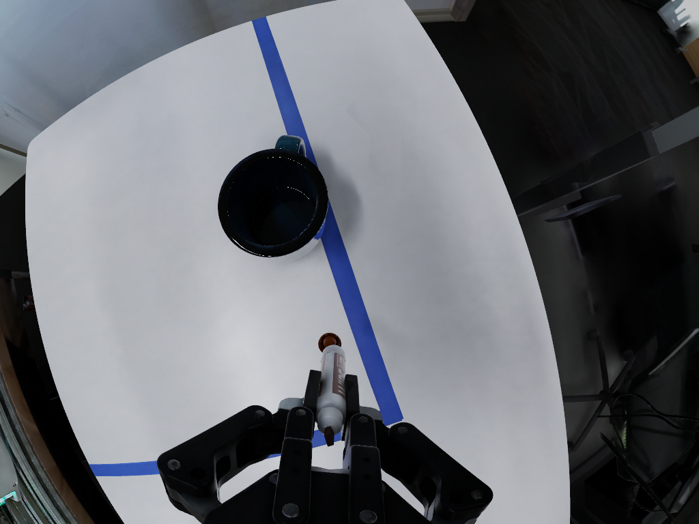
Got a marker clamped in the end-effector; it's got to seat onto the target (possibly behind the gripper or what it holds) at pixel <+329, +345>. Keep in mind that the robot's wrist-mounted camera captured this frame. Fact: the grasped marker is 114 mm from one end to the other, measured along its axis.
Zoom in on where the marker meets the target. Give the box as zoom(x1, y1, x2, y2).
zoom(270, 310, 370, 410)
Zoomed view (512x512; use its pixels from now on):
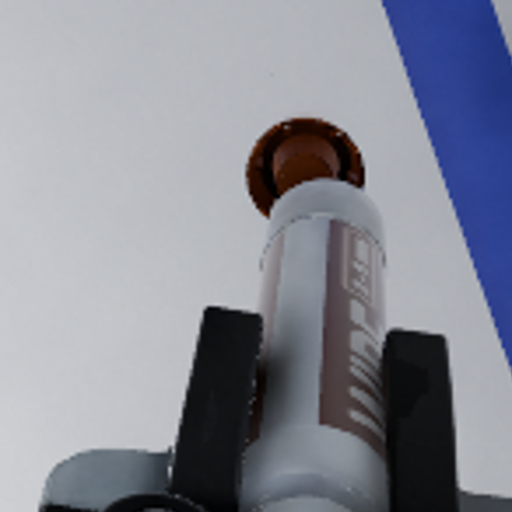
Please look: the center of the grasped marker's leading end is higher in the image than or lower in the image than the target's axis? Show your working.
Leading end at (325, 233), target at (305, 182)
Gap along the axis ≈ 5.9 mm
Pushed straight on, it lands at (325, 225)
Its miss has a component of 43.3 px down in the image
Scale that way ≈ 6.26 px/mm
Offset = 43.3 / 6.26 = 6.9 mm
So: lower
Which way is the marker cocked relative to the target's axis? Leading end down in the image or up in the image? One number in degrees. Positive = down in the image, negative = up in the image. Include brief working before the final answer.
Leading end at (325, 233)
50 mm back along its center line: (317, 372)
If it were straight, that would be at (328, 319)
The difference has a component of 54.4 px down in the image
At about 7.74 px/mm, that's 54.4 / 7.74 = 7.0 mm
Its back end leans asin(7.0 / 50) = 8° that way, so its leading end points up in the image
So: -8
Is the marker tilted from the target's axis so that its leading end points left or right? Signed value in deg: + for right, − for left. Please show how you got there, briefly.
Leading end at (325, 233)
50 mm back along its center line: (317, 372)
If it were straight, that would be at (328, 319)
The difference has a component of 10.9 px left
At about 8.29 px/mm, that's 10.9 / 8.29 = 1.3 mm
Its back end leans asin(1.3 / 50) = 1° that way, so its leading end points right
So: 1
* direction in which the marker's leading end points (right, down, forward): [-0.03, -0.06, 1.00]
